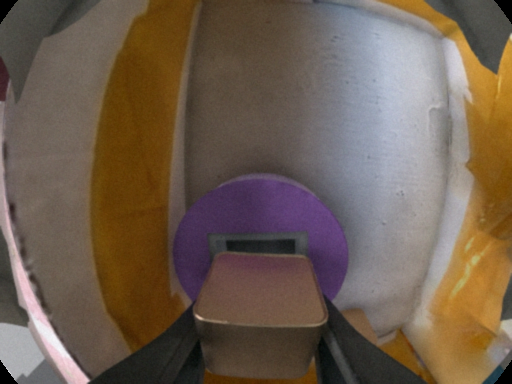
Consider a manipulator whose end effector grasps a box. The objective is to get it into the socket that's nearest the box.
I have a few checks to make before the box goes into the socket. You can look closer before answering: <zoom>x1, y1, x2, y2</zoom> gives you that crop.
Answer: <zoom>180, 200, 360, 380</zoom>
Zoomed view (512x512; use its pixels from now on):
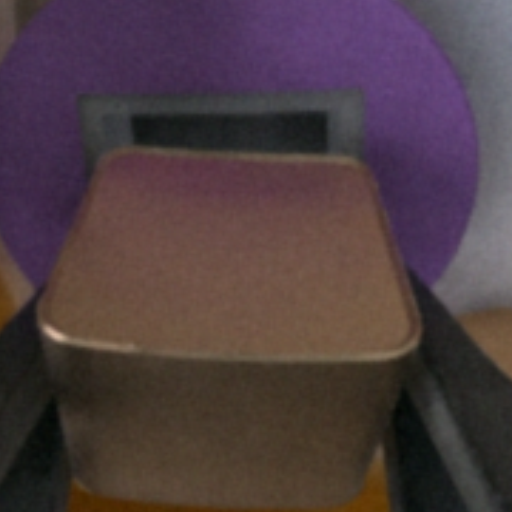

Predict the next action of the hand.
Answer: Tilt the box's back end 4 degrees closer to the camera, pivoting on its leading end. Roll it 5 degrees counterclockwise, as seen from its back end. Move the box 0.0023 m left. Then slide it straight in.

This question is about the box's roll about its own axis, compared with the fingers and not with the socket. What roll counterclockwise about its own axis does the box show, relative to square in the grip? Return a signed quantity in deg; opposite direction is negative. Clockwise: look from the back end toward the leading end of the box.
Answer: -3
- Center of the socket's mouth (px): (223, 203)
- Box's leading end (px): (231, 238)
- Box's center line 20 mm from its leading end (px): (228, 313)
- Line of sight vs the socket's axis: 32 degrees
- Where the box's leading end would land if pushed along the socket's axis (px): (234, 205)
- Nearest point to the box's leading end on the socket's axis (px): (219, 236)
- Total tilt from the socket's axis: 4 degrees
